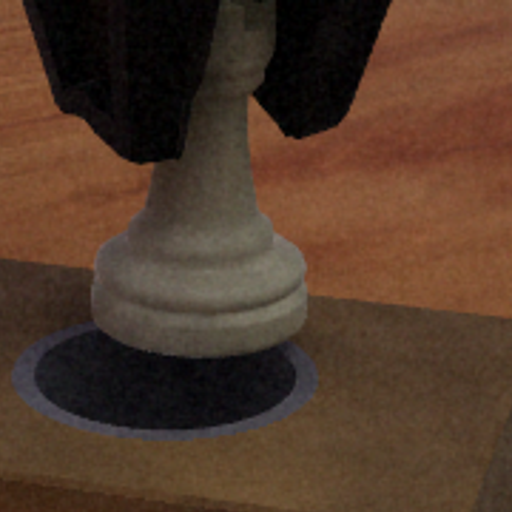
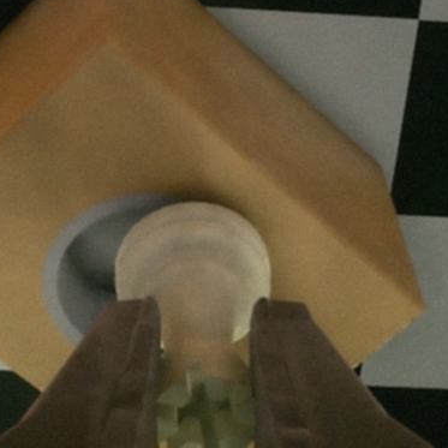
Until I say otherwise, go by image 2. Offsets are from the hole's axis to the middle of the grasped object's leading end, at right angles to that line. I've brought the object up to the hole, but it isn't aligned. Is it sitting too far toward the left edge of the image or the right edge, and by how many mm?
The right edge, 5.5 mm
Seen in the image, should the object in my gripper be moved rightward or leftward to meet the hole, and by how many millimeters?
Leftward, 5.5 mm
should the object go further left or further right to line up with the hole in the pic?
further left
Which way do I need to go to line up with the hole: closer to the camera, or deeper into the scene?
Deeper into the scene.
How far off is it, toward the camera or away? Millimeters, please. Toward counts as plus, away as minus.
+3.9 mm
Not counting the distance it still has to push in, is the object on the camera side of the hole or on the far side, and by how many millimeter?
On the camera side, 3.9 mm.
